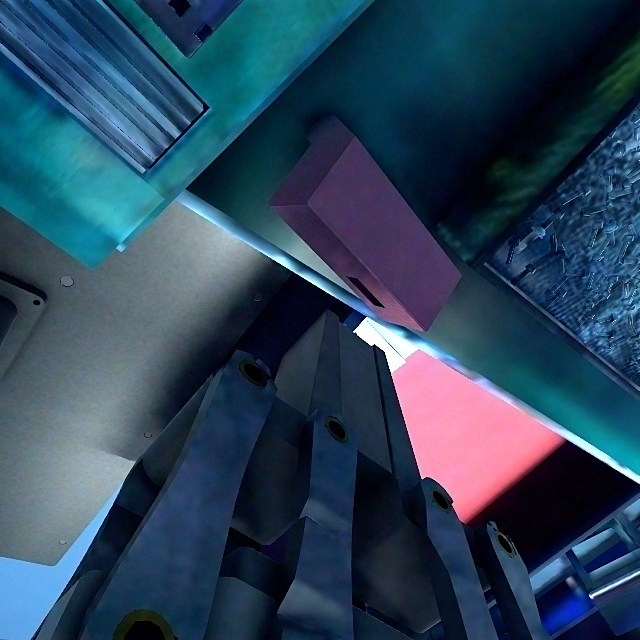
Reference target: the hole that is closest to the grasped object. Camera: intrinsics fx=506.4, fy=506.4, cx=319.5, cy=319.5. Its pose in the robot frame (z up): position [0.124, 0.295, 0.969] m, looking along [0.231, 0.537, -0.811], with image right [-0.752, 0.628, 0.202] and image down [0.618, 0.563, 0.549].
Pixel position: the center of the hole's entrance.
(365, 292)
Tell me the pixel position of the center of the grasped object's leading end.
(345, 324)
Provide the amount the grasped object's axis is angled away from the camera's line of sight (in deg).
81°
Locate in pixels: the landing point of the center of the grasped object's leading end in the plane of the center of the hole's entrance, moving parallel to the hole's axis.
(366, 292)
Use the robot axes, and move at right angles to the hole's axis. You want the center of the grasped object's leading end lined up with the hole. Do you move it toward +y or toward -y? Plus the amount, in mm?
-y, 0.3 mm
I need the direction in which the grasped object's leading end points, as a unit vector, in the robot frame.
[-0.90, -0.03, -0.44]
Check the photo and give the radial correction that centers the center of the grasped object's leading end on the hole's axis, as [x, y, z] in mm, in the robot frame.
[0.0, -0.3, 0.1]
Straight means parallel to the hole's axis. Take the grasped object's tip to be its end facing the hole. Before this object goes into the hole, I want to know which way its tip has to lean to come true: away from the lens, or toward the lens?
Away from the lens
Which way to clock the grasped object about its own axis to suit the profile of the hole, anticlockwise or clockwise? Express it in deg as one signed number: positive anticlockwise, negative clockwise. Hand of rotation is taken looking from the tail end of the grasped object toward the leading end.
-7
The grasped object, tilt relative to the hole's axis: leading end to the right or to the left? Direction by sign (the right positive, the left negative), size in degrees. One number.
1
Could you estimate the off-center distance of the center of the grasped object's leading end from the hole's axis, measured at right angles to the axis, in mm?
0.3 mm
